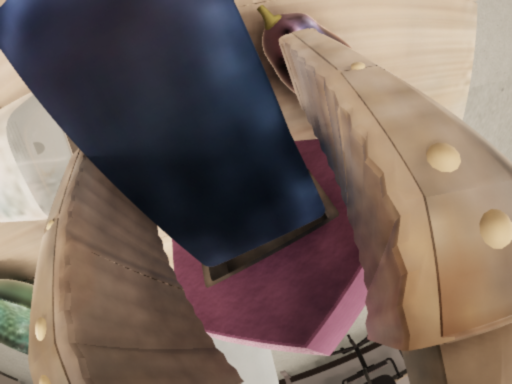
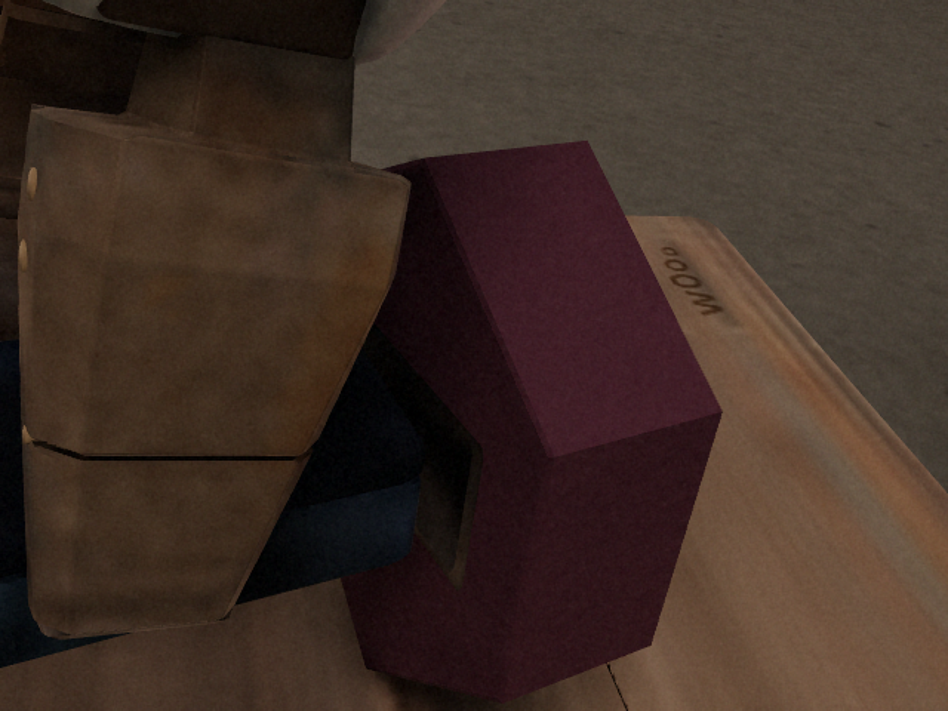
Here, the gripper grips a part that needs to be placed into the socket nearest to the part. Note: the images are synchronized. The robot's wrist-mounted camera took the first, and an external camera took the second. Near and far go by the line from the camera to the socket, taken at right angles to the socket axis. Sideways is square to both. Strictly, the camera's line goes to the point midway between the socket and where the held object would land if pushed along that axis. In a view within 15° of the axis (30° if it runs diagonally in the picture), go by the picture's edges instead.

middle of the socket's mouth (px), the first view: (258, 225)
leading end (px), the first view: (259, 221)
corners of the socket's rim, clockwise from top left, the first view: (202, 231), (301, 172), (330, 216), (211, 282)
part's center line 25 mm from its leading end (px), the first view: (234, 185)
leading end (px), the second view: (371, 418)
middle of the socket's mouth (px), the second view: (391, 425)
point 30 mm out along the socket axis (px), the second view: (260, 455)
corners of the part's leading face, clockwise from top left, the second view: (330, 292), (431, 448), (415, 556), (323, 394)
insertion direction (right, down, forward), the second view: [0.86, -0.18, 0.48]
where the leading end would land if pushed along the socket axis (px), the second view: (388, 414)
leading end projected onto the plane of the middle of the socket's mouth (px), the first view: (263, 225)

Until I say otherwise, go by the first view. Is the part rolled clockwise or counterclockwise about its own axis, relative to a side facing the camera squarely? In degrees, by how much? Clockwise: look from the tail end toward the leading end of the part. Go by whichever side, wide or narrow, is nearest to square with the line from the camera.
12° clockwise

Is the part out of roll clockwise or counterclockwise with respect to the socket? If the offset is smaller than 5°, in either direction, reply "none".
none

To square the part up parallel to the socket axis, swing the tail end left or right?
left

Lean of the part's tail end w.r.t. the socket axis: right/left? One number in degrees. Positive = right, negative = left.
4

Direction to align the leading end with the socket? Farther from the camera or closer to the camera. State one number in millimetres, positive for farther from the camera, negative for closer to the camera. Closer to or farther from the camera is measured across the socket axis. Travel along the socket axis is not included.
2

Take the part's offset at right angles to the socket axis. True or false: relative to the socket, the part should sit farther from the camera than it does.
True
